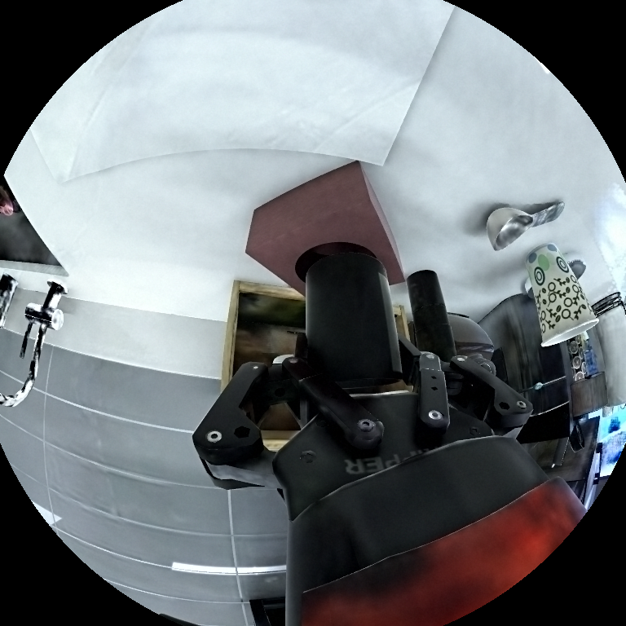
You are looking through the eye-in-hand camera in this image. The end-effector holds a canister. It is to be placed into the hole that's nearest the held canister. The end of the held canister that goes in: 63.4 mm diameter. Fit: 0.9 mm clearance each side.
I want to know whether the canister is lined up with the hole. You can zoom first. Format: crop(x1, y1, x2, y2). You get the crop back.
crop(240, 190, 490, 440)
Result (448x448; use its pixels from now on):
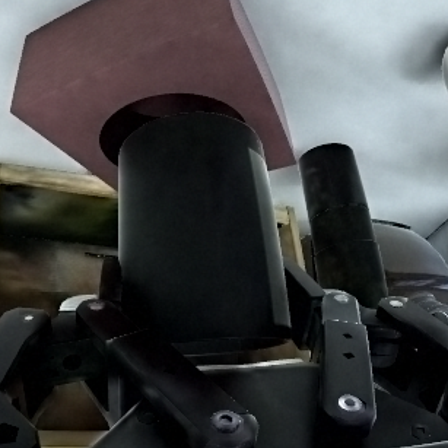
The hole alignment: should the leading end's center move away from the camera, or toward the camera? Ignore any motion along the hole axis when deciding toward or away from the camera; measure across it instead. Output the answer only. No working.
toward
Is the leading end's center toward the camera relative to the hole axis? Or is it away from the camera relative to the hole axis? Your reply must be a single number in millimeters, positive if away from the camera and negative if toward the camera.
3.4
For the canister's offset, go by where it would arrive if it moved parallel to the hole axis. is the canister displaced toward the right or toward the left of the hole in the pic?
toward the right
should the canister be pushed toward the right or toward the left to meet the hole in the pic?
toward the left
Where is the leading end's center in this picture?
[190, 153]
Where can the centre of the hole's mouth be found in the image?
[174, 142]
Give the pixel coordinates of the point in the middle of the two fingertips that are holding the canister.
[195, 275]
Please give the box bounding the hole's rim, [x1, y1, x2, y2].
[99, 93, 248, 178]
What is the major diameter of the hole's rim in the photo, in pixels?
149
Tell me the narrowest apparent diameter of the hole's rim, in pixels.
85
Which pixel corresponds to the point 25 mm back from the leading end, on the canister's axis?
[195, 204]
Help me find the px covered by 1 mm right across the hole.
2.3
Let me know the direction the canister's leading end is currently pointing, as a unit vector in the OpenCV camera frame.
[-0.02, -0.92, 0.39]
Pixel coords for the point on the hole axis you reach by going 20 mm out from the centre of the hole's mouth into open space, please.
[177, 182]
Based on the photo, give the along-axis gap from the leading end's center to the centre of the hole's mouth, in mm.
4.1
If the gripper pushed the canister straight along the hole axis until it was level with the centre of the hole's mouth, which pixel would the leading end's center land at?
[189, 145]
